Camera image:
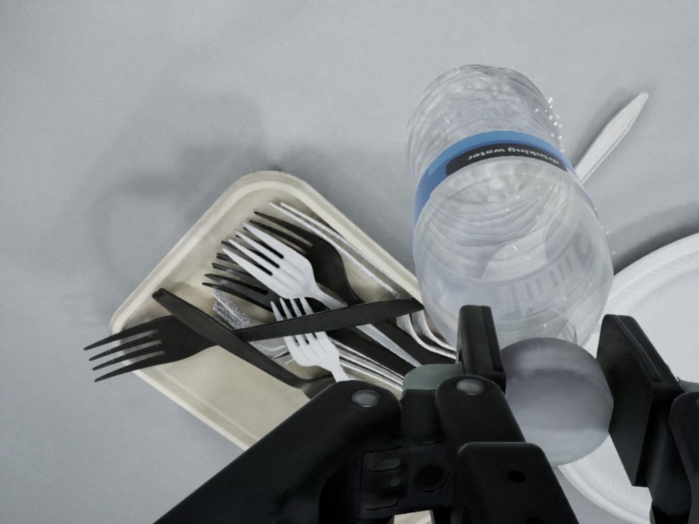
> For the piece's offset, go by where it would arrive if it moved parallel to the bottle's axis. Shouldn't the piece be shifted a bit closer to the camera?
No

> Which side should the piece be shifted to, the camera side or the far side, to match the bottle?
The far side, 5.2 mm.
